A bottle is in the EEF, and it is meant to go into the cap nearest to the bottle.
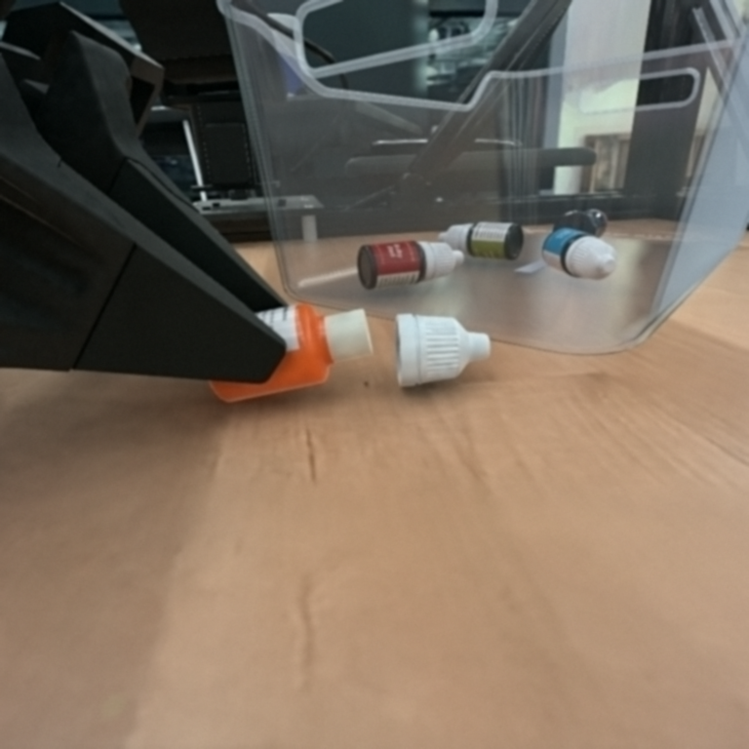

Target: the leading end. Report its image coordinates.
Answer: [367, 331]
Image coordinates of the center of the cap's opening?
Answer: [398, 350]
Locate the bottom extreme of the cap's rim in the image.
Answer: [399, 380]
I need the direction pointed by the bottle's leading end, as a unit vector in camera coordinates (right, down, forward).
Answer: [0.98, -0.20, -0.06]
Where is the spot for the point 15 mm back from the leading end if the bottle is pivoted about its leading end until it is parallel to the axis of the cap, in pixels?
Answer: [302, 334]
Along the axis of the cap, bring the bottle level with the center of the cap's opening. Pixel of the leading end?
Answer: [398, 330]
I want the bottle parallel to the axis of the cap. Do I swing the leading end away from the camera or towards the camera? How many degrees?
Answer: Away, 3.9°
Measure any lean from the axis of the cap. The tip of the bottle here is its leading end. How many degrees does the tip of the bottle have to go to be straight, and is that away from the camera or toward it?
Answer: 3.9°, away from the camera
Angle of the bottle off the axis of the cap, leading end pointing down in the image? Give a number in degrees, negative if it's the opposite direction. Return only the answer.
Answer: -9.1
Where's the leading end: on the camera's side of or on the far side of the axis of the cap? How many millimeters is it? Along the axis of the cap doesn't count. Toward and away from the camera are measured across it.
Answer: Hard to tell from this view: somewhere between 15.0 mm to the camera's side and 0.0 mm. I'd look again from closer, or from another side.
